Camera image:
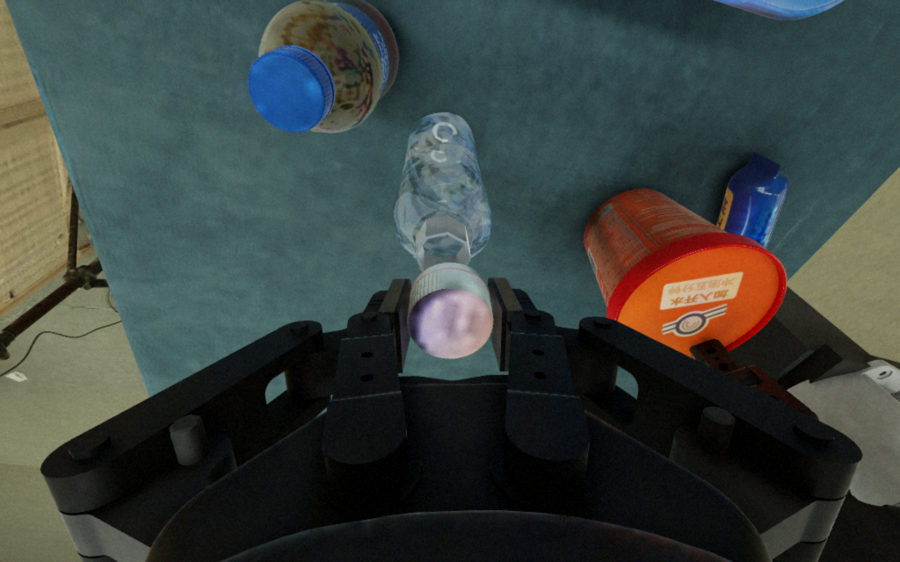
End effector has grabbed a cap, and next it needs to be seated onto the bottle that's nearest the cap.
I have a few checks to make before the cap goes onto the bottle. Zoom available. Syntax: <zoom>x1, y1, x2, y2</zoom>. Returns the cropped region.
<zoom>350, 170, 540, 360</zoom>
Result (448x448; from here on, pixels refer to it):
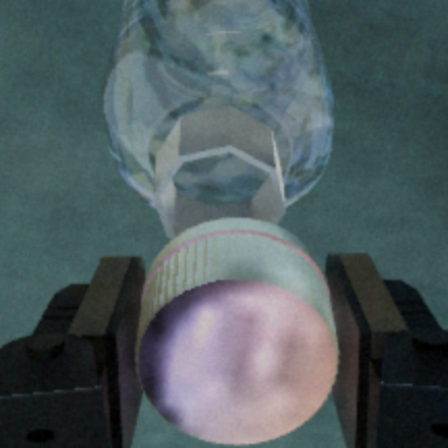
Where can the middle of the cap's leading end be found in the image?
(236,302)
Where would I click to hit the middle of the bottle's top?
(220,204)
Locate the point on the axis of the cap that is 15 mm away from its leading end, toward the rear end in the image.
(236,349)
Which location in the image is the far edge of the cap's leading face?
(237,379)
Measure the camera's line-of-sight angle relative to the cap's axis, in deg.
30
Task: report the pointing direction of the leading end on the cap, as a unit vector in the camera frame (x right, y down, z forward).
[-0.01, -0.46, 0.89]
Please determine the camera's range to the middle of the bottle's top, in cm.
17.9 cm
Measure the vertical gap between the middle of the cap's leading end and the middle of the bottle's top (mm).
30.8
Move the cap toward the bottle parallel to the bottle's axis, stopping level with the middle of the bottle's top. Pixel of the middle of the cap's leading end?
(232,204)
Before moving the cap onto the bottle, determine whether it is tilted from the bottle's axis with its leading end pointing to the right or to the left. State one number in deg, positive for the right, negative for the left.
1
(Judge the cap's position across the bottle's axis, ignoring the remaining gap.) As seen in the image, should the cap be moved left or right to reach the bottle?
Left
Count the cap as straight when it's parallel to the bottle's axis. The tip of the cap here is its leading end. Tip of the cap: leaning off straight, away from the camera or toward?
Away
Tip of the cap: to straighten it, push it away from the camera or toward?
Toward
